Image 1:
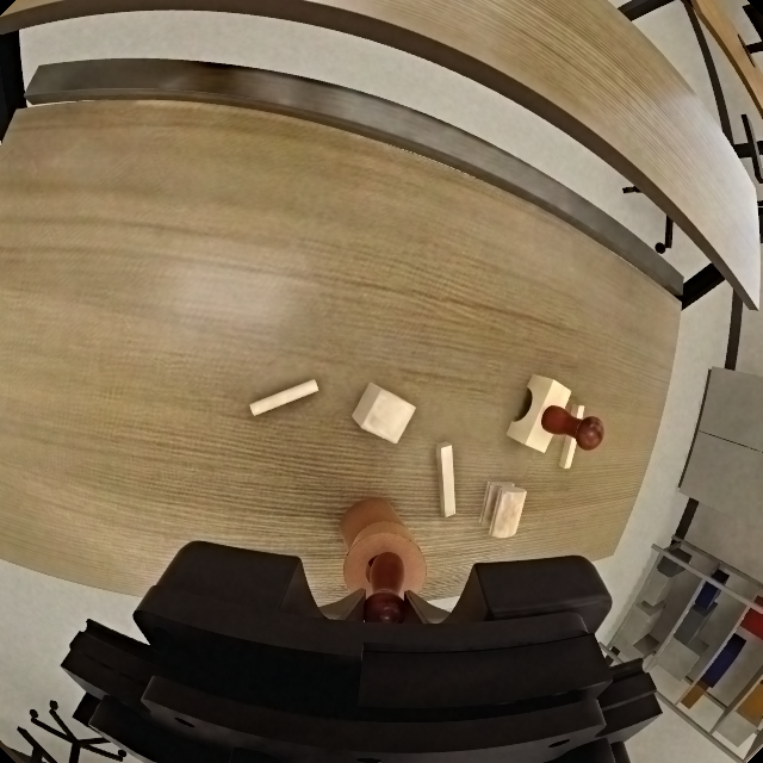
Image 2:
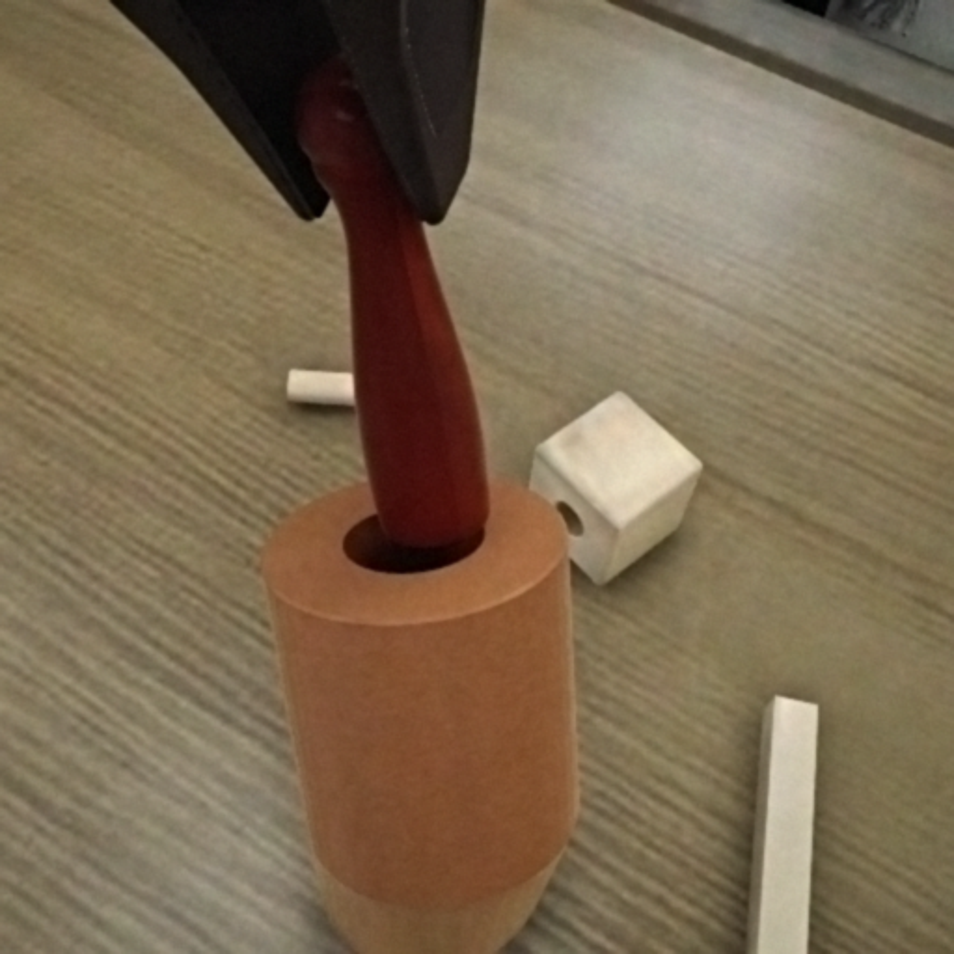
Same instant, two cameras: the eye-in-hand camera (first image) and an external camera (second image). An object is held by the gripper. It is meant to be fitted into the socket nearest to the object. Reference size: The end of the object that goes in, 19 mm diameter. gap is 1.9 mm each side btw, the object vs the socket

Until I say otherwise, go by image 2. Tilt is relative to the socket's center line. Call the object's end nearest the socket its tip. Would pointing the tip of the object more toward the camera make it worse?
No

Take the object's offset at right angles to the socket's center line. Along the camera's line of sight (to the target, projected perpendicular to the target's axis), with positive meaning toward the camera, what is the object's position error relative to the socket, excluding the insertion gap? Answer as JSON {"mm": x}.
{"mm": -2.8}

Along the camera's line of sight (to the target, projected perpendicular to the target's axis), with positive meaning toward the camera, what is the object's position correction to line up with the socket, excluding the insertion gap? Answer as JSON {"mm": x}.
{"mm": 2.8}

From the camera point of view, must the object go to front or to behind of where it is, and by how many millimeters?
To front, 2.8 mm

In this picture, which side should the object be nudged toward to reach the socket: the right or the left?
It should be nudged toward the left.

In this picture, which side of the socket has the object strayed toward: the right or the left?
It has strayed toward the right.

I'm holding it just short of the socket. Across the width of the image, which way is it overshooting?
To the right.

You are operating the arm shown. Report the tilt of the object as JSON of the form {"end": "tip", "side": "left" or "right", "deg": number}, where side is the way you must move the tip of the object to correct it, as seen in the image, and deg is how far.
{"end": "tip", "side": "left", "deg": 4}

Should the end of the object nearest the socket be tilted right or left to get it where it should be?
left

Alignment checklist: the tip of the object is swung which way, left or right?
right
